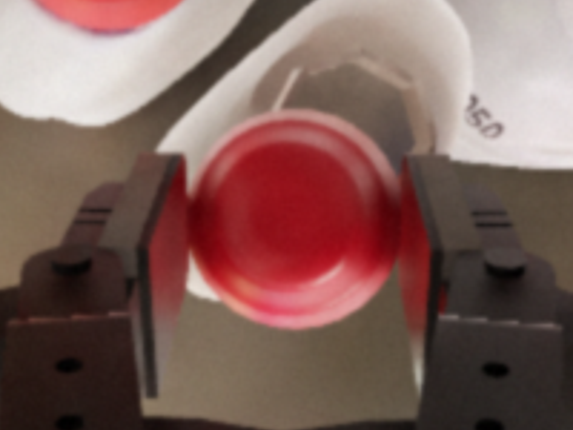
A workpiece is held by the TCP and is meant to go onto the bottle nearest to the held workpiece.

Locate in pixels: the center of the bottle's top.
[356, 135]

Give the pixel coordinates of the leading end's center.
[294, 218]

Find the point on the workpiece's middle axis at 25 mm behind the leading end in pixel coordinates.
[288, 217]

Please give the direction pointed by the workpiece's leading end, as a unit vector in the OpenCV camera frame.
[0.05, 0.09, 1.00]

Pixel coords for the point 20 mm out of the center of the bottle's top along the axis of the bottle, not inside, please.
[381, 136]

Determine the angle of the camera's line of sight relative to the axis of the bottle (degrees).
11 deg

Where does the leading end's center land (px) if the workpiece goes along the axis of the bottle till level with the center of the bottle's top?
[291, 216]

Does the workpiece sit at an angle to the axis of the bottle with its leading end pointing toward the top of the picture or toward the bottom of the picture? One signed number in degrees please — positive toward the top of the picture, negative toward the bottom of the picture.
-5

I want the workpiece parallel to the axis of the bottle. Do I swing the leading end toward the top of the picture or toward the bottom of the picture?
up

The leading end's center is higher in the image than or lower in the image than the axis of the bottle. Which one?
lower

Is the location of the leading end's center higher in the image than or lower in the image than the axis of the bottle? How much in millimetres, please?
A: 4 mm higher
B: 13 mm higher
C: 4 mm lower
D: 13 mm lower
D
